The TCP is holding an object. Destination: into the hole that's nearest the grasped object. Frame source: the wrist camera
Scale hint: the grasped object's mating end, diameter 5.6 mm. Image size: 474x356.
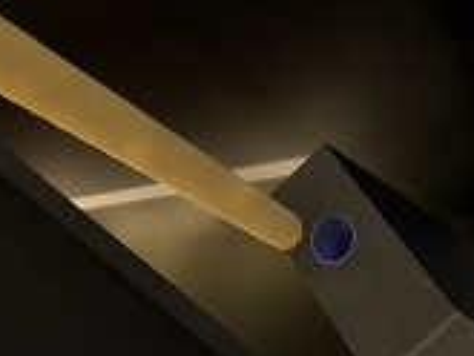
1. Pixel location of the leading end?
(285, 230)
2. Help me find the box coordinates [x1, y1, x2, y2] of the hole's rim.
[312, 216, 353, 262]
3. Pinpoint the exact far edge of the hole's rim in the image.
(315, 228)
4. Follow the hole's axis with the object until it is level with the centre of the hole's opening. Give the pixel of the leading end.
(305, 243)
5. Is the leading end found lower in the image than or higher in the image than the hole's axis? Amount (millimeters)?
2.6 mm lower
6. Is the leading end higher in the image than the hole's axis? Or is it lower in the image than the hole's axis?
Lower
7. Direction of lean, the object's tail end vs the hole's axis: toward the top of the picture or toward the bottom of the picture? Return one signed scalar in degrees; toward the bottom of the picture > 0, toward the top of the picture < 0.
0
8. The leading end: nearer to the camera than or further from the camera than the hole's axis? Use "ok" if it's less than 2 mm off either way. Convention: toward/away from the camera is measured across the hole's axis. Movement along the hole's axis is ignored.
Further
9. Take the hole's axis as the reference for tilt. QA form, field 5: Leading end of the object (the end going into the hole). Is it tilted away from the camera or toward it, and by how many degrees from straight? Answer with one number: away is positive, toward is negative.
20°
